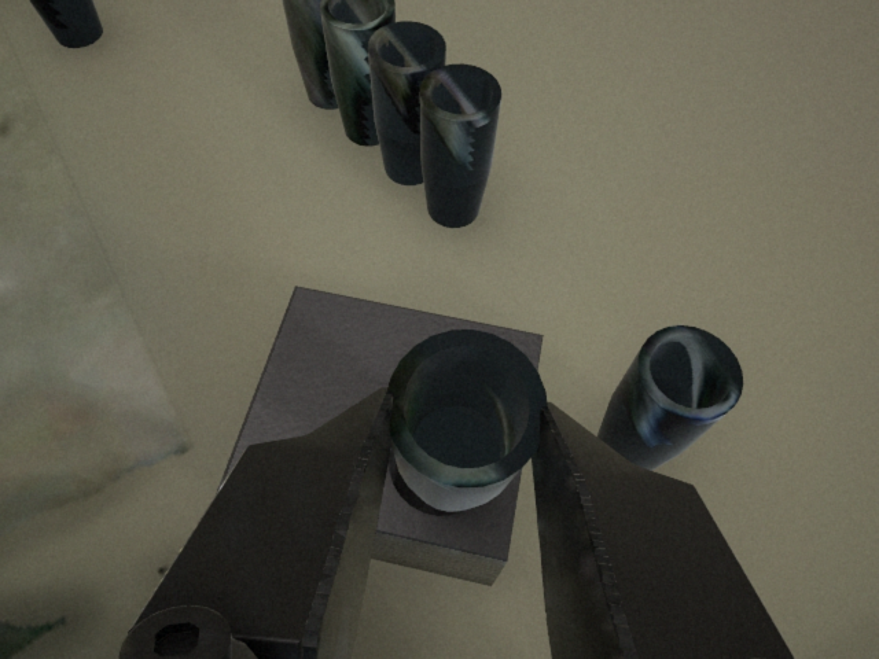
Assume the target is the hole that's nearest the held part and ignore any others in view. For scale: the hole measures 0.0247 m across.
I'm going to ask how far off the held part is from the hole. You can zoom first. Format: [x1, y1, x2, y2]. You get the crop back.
[280, 280, 650, 650]
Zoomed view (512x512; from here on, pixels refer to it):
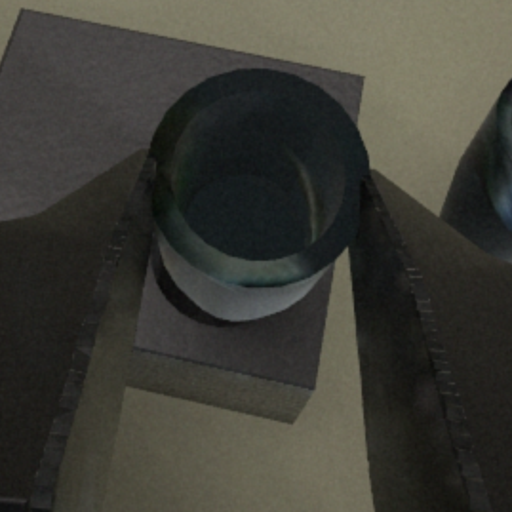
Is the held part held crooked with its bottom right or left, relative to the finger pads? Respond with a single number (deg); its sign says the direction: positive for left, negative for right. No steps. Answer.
0
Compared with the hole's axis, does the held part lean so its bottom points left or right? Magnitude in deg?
1 degree left
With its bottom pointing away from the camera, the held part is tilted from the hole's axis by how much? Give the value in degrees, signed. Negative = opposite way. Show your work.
Bottom at (237, 259)
50 mm back along its center line: (257, 178)
If it were straight, that would be at (254, 123)
The difference has a component of 52.3 px closer to the camera
At about 8.47 px/mm, that's 52.3 / 8.47 = 6.2 mm
Its back end leans asin(6.2 / 50) = 7° that way, so its bottom points farther from the camera
=> 7
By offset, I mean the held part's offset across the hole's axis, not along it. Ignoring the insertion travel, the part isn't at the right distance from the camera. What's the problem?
It's too close to the camera.
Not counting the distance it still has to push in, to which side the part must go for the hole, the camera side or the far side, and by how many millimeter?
To the far side, 3.5 mm.
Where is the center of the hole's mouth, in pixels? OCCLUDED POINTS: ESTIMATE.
(225, 252)
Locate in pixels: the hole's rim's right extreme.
(299, 260)
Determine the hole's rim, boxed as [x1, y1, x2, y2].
[150, 182, 299, 327]
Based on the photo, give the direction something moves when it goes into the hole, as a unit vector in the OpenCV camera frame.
[-0.02, 0.48, 0.88]
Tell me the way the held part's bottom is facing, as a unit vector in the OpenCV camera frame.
[-0.03, 0.37, 0.93]
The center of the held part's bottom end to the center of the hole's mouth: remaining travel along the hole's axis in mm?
8.0 mm
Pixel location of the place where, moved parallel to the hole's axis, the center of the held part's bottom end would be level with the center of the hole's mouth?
(235, 274)
